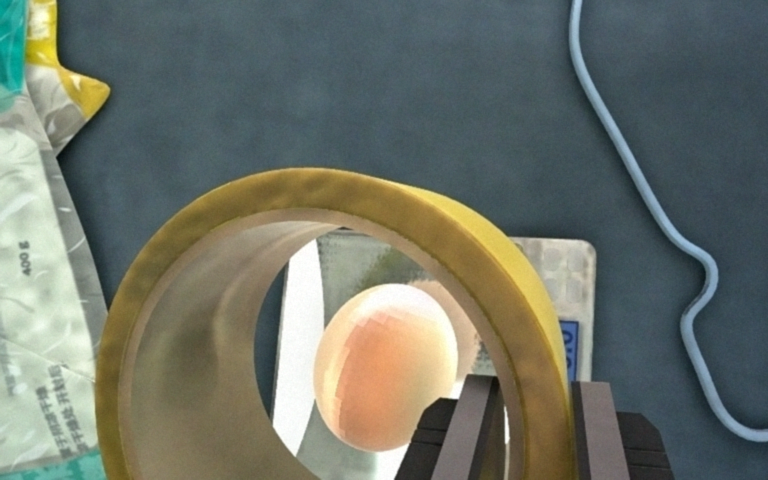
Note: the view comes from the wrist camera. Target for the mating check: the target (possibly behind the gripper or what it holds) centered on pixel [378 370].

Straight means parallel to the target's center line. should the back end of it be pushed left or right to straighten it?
right
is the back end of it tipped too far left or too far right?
left
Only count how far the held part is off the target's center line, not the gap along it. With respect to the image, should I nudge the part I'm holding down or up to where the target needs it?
down
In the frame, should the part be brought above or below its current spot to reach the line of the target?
Below
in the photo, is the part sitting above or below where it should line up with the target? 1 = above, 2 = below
1
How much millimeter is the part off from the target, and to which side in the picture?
2.4 mm to the right
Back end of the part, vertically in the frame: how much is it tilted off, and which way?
8°, down
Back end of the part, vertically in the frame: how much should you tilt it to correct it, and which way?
8°, up
